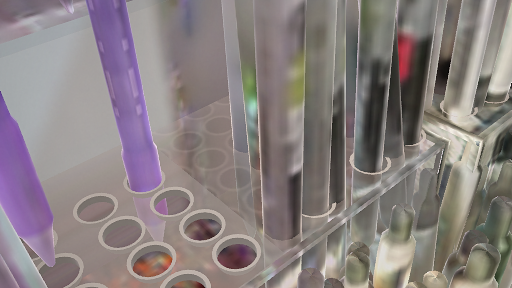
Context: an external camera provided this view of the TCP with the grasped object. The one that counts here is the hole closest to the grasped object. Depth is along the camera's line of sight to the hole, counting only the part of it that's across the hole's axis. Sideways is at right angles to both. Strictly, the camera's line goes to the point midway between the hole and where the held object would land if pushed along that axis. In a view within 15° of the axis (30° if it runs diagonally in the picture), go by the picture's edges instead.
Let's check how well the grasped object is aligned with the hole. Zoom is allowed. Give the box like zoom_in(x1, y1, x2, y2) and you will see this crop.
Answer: zoom_in(0, 158, 130, 288)
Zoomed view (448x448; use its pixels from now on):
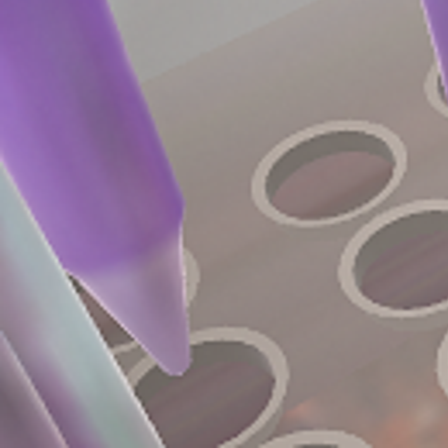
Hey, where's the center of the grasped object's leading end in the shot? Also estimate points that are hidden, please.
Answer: [182, 374]
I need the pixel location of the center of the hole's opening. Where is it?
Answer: [199, 393]
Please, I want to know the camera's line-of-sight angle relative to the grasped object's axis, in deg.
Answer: 52°
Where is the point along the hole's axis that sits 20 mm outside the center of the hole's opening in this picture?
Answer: [128, 214]
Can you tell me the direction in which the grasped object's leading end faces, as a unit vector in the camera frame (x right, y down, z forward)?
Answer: [0.11, 0.84, 0.53]
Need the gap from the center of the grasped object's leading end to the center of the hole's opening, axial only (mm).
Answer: 1 mm
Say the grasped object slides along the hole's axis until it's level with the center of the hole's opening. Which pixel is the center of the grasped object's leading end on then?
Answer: [184, 380]
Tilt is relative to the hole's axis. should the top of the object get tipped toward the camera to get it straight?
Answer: yes
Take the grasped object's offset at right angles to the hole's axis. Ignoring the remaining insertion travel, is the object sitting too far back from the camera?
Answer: Yes.
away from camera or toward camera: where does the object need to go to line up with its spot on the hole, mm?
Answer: toward camera, 2 mm
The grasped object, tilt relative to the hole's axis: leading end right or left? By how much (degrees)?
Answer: Right, 1°
